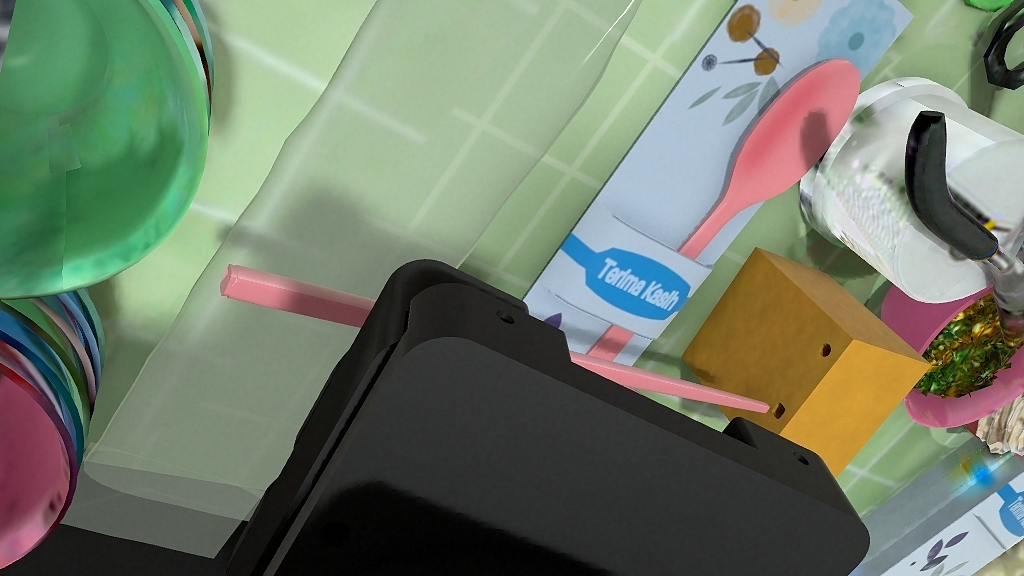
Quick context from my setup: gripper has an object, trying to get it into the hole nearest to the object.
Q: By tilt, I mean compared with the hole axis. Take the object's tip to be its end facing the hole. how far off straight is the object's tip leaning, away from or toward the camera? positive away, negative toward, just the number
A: +8°

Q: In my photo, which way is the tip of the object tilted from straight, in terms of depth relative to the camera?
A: Away from the camera

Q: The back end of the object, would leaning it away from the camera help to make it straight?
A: Yes

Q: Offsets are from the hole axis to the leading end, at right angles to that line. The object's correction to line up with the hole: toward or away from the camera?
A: Away

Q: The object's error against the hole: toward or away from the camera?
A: Toward

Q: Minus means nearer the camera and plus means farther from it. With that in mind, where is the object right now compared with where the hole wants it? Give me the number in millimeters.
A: -3.5 mm
